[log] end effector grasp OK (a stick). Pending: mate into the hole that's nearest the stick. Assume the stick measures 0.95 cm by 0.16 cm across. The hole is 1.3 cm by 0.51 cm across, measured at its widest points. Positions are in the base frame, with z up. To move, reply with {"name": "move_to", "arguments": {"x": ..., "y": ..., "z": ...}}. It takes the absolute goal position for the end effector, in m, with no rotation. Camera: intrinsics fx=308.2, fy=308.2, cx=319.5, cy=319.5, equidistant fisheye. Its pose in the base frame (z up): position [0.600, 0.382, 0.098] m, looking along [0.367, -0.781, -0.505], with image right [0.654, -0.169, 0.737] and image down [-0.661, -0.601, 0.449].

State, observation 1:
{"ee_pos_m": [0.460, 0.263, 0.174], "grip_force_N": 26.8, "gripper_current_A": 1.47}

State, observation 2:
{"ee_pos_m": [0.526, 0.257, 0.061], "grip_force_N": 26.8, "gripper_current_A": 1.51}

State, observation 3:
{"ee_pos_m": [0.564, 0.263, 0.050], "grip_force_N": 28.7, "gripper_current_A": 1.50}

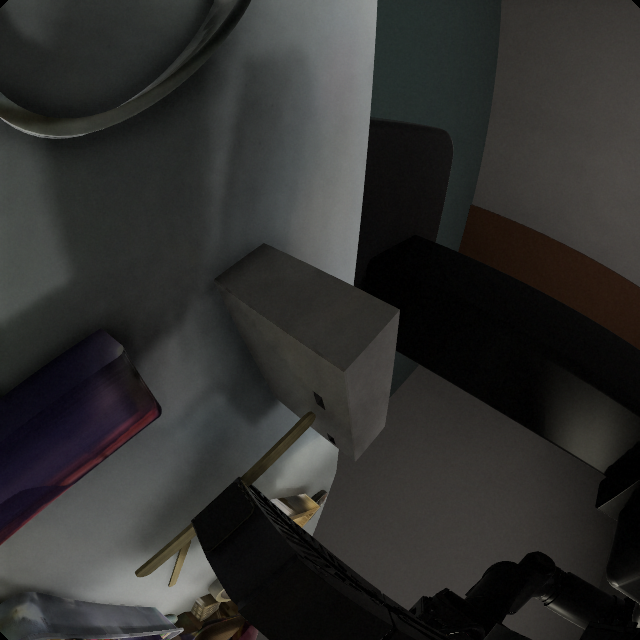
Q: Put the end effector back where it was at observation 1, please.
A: {"name": "move_to", "arguments": {"x": 0.460, "y": 0.263, "z": 0.174}}
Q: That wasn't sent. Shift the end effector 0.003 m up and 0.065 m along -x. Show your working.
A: Now at [0.564, 0.263, 0.050]
Move by [-0.065, 0.000, 0.003]
x: 0.564 - 0.065 = 0.499
y: 0.263 + 0.000 = 0.263
z: 0.050 + 0.003 = 0.053
Answer: {"name": "move_to", "arguments": {"x": 0.499, "y": 0.263, "z": 0.053}}
